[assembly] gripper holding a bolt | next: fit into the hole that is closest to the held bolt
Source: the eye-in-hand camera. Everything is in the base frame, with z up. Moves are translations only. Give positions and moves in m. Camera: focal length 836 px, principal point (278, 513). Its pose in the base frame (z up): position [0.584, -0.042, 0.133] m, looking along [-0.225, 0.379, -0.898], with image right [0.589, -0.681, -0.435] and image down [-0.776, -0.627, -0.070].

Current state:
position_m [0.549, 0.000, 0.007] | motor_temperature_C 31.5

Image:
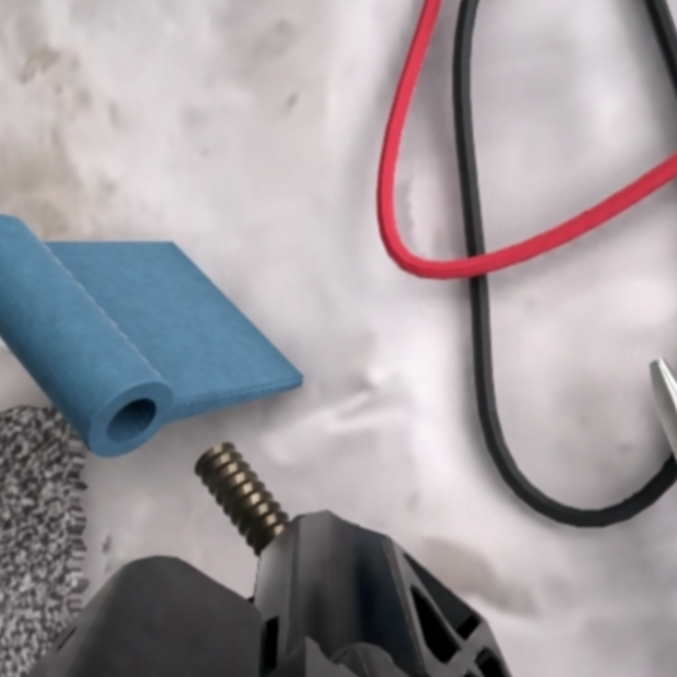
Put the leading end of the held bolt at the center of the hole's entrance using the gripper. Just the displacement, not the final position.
[-0.003, 0.014, 0.007]
